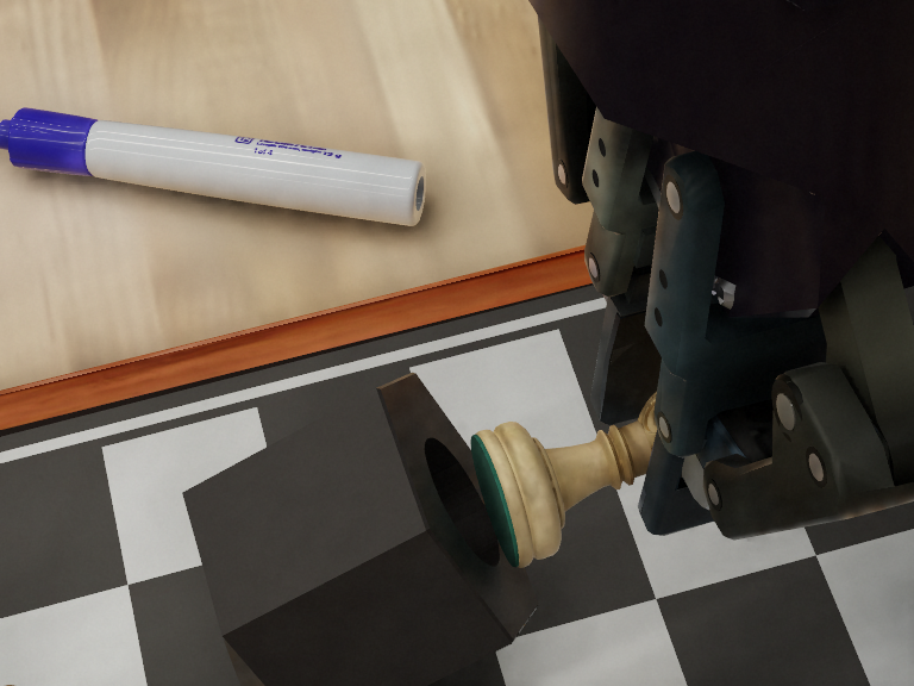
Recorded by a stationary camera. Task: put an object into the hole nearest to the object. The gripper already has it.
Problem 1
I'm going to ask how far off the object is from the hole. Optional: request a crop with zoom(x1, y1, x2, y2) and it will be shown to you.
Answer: zoom(380, 296, 770, 686)
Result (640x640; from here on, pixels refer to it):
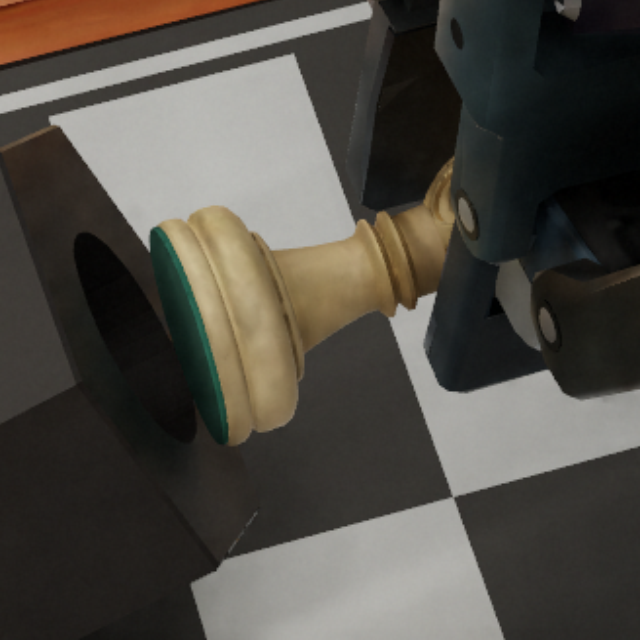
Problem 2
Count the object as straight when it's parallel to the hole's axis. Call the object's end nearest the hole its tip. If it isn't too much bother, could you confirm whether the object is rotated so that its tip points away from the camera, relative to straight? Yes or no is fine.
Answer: No
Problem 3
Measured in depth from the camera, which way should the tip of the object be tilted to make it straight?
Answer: Away from the camera
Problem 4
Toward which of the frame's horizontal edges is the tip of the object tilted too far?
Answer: Toward the top edge
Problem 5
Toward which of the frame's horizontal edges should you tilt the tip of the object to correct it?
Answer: Toward the bottom edge
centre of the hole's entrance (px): [136, 335]
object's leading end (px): [183, 339]
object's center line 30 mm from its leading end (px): [418, 257]
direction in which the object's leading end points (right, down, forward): [-0.94, 0.31, -0.12]
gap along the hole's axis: 5.7 mm
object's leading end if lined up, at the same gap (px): [176, 314]
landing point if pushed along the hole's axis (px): [142, 360]
